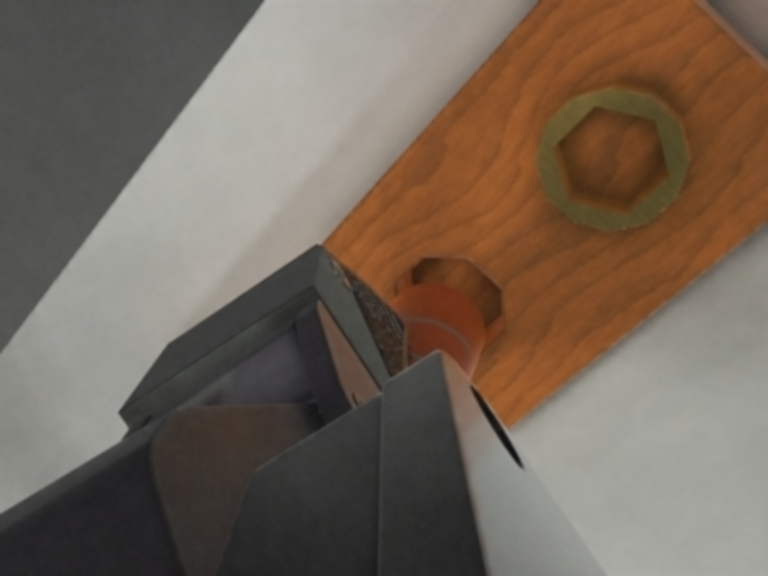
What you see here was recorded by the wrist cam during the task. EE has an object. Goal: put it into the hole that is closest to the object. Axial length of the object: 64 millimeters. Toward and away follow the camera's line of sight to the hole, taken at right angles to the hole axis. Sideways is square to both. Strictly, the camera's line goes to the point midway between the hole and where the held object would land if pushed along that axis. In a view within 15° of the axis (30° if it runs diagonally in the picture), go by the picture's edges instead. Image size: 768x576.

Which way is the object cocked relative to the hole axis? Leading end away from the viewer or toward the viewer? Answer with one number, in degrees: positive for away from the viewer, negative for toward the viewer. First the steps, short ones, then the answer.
If it were straight, the object would be seen about 31° from end-on
It's seen about 27° from end-on
Its back end leans 31 - 27 = 4° toward the viewer, so its leading end points away from the viewer
Answer: 4

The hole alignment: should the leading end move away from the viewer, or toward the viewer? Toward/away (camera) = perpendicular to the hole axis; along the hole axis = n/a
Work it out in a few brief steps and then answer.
Leading end at (435, 328), hole at (448, 308)
Gap along the axis ≈ 5.5 mm
Pushed straight in, it lands at (441, 318)
Its miss has a component of 12.4 px away from the viewer
Scale that way ≈ 3.6 px/mm
Offset = 12.4 / 3.6 = 3.4 mm
Answer: toward
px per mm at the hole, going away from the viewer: 3.6
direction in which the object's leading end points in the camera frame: [0.26, -0.36, 0.90]
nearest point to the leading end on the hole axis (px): (442, 318)
